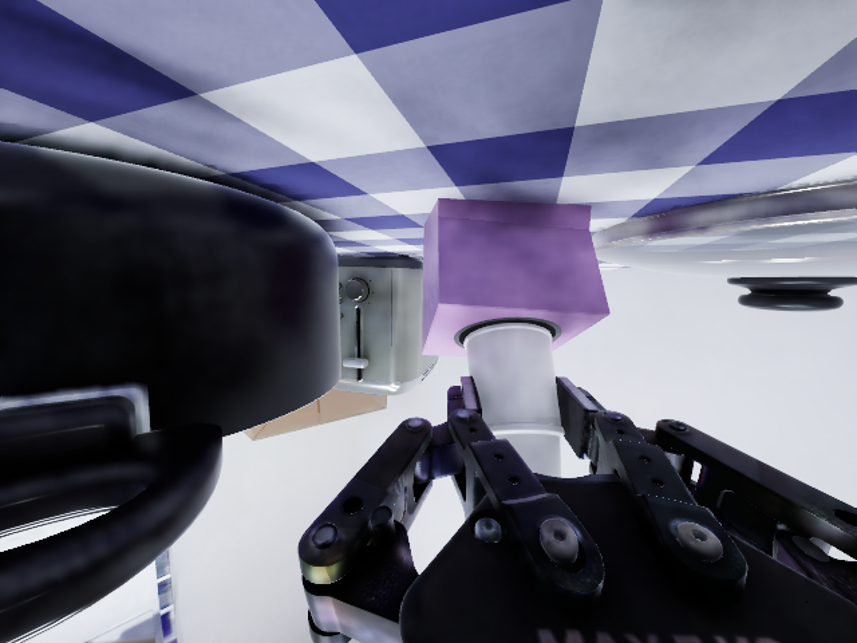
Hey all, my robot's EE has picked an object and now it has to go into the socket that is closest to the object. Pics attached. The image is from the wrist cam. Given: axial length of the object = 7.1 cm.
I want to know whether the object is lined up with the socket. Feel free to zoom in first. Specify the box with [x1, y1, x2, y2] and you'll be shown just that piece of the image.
[400, 290, 610, 500]
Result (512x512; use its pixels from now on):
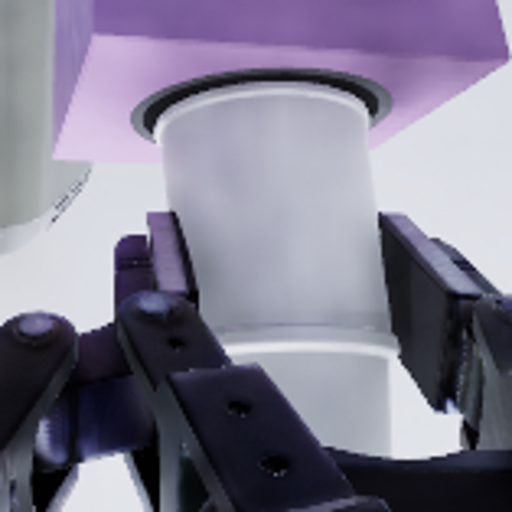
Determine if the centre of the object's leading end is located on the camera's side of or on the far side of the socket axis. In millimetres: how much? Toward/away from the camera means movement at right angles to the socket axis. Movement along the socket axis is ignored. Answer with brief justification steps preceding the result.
Leading end at x=258, y=125, socket at x=257, y=117
Gap along the axis ≈ 2.8 mm
Pushed straight in, it lands at x=257, y=113
Its miss has a component of 4.6 px towards the camera
Scale that way ≈ 1.54 px/mm
Offset = 4.6 / 1.54 = 3.0 mm
=> camera's side, 3.0 mm
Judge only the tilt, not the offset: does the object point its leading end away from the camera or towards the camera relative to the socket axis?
away
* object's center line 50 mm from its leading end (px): x=286, y=364
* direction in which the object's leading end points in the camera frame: [0.01, -0.89, 0.45]
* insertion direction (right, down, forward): [0.01, -0.92, 0.40]
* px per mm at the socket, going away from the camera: 1.5
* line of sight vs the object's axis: 67°
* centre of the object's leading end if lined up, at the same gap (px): x=258, y=129
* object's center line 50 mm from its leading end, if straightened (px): x=282, y=365
